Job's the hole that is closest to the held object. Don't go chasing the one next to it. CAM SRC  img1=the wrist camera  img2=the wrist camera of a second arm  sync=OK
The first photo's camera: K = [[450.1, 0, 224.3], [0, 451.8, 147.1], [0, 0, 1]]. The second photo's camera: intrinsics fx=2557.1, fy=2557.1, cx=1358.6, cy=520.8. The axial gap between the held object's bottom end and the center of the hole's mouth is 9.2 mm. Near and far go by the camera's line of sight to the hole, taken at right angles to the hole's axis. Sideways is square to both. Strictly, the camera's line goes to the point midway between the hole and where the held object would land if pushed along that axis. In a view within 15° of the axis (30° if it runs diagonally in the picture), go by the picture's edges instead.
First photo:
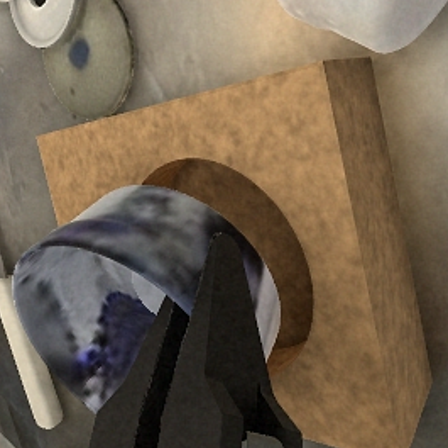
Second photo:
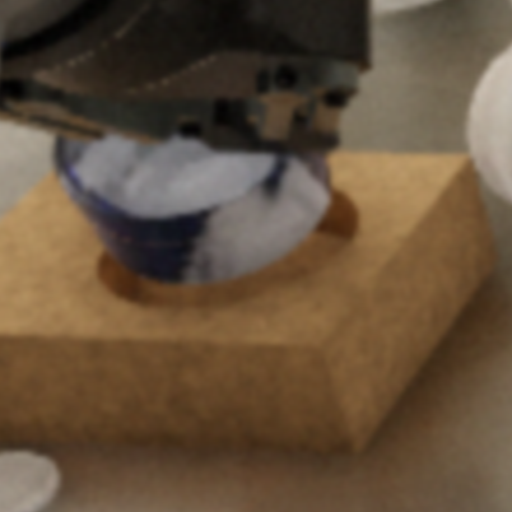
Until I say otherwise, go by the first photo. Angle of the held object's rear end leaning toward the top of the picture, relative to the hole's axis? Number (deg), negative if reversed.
-16
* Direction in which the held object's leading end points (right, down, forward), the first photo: [0.43, -0.43, 0.79]
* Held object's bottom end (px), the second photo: (218,205)
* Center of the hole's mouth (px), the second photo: (229,241)
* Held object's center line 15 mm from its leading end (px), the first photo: (149,315)
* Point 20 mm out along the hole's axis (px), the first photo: (158,303)
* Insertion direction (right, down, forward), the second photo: [0.03, 0.79, 0.61]
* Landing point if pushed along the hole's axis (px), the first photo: (200,262)
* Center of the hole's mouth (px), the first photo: (206,271)
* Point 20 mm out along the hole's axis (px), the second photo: (206,174)
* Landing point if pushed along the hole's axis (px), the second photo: (228,235)
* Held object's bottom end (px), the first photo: (180,275)
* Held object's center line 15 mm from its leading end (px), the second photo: (198,165)
